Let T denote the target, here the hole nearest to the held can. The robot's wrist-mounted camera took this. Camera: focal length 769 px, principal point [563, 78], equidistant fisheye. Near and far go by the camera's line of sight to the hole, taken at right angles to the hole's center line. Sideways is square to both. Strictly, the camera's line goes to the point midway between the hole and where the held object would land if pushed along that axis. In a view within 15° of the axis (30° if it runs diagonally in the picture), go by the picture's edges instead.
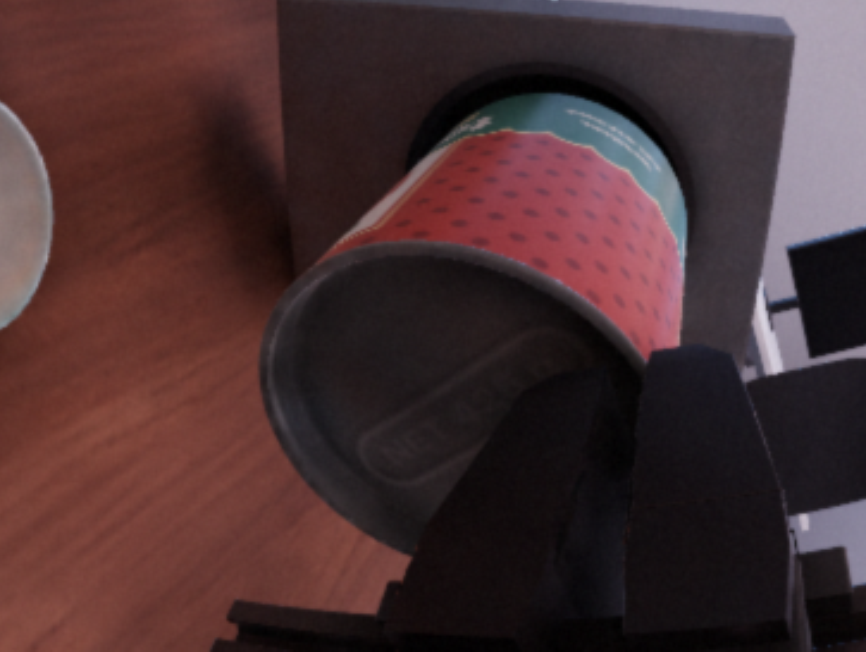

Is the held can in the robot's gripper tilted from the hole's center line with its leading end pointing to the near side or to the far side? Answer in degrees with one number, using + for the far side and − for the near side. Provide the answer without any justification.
0.6
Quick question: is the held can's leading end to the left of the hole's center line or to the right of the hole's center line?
Right
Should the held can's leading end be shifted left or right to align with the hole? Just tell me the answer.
Left
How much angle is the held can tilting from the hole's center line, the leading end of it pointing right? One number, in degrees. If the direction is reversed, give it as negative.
0.9
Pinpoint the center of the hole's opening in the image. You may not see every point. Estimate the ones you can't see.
[545, 207]
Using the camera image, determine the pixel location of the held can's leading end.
[551, 222]
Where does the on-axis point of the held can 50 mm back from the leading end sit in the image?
[500, 331]
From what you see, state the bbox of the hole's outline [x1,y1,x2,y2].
[414, 75, 682, 323]
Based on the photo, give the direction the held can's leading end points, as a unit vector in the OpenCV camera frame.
[0.17, -0.23, 0.96]
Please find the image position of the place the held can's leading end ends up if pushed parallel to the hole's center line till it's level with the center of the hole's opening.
[554, 214]
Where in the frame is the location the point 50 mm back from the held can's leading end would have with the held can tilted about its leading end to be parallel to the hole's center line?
[503, 335]
